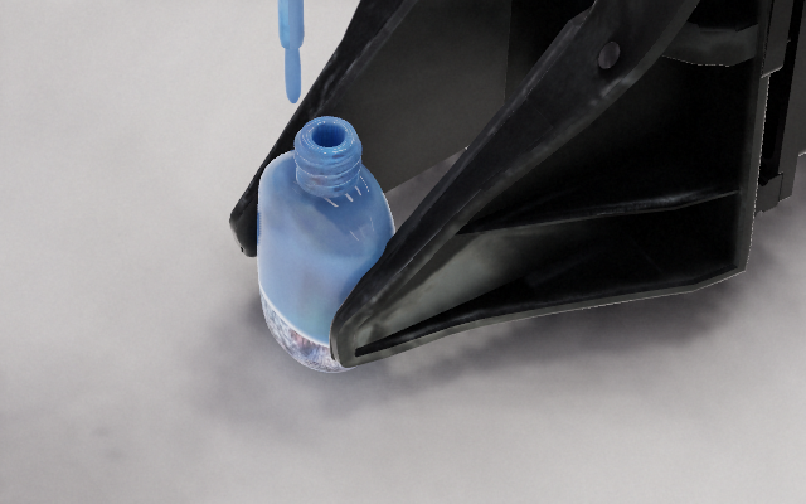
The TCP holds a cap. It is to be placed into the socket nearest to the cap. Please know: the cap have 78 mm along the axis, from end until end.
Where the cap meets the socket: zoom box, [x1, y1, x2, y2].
[210, 0, 470, 260]
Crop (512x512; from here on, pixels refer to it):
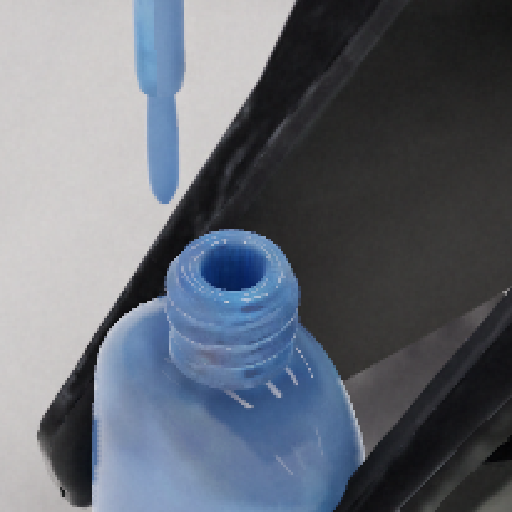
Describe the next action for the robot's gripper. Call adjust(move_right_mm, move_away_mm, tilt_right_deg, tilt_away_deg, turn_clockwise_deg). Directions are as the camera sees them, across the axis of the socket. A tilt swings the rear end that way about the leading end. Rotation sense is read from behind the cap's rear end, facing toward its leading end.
adjust(6.6, -7.2, 2, -5, 0)
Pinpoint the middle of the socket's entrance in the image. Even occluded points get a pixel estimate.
(233, 266)
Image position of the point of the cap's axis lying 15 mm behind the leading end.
(160, 72)
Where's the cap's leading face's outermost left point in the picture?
(149, 200)
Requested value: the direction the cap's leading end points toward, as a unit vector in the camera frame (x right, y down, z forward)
[0.00, 0.77, 0.64]
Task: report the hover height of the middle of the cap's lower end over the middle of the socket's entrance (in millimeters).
1.9 mm
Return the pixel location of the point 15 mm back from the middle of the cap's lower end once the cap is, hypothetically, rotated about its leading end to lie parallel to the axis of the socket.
(165, 80)
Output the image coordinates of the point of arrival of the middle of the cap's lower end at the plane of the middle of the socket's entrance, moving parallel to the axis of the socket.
(164, 214)
